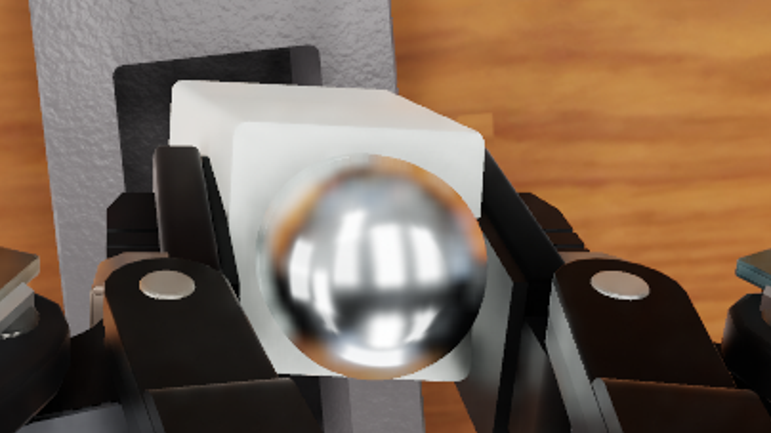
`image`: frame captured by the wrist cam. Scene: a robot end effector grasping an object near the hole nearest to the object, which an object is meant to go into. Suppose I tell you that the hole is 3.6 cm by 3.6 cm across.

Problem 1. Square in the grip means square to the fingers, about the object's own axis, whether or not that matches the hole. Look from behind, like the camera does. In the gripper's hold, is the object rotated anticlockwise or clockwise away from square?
It's rotated clockwise by 3 degrees.
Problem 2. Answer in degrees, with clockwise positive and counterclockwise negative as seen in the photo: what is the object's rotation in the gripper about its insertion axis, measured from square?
+3°
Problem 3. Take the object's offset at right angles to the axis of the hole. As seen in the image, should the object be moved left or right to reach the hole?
Left
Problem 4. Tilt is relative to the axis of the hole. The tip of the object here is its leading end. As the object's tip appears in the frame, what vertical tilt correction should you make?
Tip tilted up
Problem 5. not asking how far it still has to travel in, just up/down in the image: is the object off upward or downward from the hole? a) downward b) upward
a
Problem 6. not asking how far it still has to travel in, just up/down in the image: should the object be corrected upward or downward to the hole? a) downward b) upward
b
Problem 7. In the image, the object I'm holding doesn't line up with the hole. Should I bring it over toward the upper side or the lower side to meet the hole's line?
upper
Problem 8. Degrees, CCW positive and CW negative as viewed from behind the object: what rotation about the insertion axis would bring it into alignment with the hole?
9°
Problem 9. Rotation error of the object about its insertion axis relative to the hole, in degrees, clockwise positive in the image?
+9
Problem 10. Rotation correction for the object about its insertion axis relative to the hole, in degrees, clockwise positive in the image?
-9
